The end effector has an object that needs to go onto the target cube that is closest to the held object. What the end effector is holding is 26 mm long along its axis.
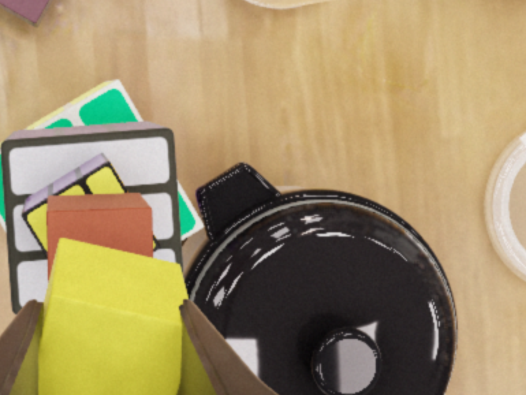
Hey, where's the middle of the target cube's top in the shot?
[101, 262]

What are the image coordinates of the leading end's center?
[105, 305]

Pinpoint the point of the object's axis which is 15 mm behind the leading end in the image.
[106, 344]

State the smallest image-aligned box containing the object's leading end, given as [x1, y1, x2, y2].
[32, 235, 180, 372]

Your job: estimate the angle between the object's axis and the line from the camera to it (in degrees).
28

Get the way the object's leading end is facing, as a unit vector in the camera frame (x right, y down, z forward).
[-0.02, -0.19, 0.98]

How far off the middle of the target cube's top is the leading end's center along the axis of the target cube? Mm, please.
Hard to tell when looking along the axis: probably 8 to 27 mm. A look from the side would settle it.

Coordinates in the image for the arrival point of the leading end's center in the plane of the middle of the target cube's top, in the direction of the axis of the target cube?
[99, 277]

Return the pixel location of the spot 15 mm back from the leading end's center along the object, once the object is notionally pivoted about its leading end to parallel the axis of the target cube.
[111, 330]

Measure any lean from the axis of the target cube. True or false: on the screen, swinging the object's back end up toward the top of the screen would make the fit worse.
False

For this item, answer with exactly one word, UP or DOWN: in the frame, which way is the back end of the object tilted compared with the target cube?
DOWN

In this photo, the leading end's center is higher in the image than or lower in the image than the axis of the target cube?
lower

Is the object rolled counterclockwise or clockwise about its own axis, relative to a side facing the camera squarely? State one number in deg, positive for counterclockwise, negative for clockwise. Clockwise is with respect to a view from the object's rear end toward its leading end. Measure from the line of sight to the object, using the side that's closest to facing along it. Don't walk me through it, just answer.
-14

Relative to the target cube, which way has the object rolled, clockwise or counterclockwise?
clockwise

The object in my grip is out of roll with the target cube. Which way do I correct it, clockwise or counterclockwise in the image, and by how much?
Counterclockwise, by 15°.

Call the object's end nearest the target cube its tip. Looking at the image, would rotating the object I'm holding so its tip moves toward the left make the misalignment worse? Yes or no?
No

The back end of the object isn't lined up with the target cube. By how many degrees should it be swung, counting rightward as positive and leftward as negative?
+4°

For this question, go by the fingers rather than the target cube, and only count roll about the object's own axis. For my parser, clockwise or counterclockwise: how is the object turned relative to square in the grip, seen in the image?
clockwise

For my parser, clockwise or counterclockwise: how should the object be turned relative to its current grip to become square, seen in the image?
counterclockwise
